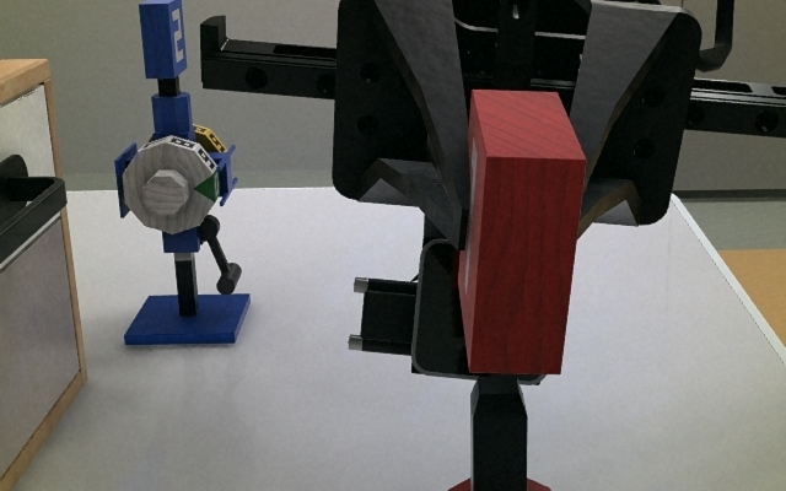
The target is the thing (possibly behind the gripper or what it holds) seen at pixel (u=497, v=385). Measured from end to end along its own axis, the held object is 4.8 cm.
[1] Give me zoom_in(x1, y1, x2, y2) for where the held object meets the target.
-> zoom_in(310, 151, 650, 491)
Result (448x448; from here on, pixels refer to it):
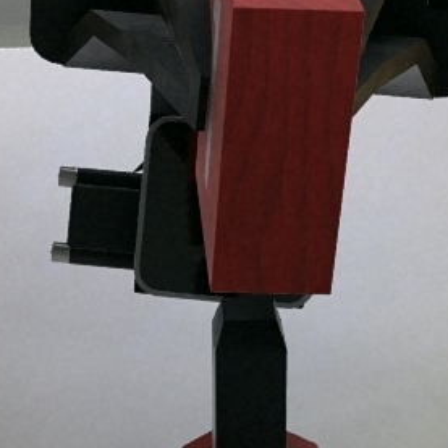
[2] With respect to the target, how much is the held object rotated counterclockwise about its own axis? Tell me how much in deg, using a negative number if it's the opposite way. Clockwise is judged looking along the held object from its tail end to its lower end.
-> 7
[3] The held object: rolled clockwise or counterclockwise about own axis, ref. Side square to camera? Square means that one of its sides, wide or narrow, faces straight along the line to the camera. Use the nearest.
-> counterclockwise
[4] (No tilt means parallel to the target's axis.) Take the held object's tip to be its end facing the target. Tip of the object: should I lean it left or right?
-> Right.
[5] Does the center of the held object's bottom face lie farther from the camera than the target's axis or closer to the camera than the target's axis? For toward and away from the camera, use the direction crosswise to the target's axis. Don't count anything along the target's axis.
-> farther
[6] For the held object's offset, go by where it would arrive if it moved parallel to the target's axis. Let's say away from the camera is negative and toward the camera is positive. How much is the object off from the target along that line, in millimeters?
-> -5.3 mm
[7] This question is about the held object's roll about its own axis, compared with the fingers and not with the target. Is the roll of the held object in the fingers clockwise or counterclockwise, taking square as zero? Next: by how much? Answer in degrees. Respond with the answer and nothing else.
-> counterclockwise, 5 degrees
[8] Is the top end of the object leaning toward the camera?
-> Yes
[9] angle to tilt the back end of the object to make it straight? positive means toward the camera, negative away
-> -7°
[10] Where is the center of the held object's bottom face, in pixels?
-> (258, 230)
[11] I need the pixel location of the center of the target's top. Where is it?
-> (247, 308)
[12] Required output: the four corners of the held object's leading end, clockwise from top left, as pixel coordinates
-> (195, 172), (300, 175), (331, 296), (210, 292)
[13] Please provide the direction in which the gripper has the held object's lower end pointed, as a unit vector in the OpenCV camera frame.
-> [-0.04, 0.90, 0.44]
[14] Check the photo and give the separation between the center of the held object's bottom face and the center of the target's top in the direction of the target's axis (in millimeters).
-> 12.1 mm
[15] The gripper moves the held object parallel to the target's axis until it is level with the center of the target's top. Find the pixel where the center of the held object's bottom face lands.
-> (258, 295)
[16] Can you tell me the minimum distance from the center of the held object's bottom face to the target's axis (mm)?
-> 5.6 mm
